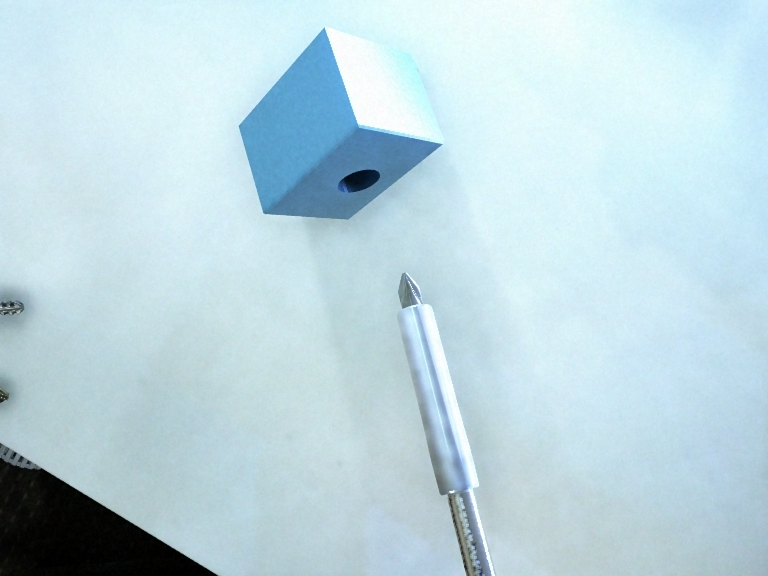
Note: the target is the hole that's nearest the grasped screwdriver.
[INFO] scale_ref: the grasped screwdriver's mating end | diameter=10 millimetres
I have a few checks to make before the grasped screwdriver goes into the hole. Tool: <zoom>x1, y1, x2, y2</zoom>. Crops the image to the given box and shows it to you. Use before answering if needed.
<zoom>300, 90, 610, 400</zoom>
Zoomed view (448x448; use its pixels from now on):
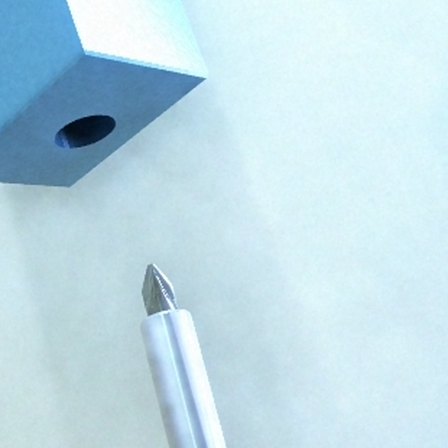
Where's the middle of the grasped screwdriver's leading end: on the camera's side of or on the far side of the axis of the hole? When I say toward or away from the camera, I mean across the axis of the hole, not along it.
Far side
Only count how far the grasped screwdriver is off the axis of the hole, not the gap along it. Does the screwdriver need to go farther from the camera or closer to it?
Closer to the camera, by 7.0 mm.
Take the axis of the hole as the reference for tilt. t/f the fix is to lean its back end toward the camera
false
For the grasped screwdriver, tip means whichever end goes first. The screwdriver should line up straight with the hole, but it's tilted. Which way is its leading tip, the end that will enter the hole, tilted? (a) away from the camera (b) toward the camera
a
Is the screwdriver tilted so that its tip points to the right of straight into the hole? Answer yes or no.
yes
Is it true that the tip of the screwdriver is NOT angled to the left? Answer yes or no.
yes
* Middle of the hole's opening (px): (85, 132)
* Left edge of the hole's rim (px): (54, 142)
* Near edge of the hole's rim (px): (80, 118)
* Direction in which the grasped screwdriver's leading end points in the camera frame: [-0.22, -0.92, 0.31]
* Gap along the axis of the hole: 27.5 mm
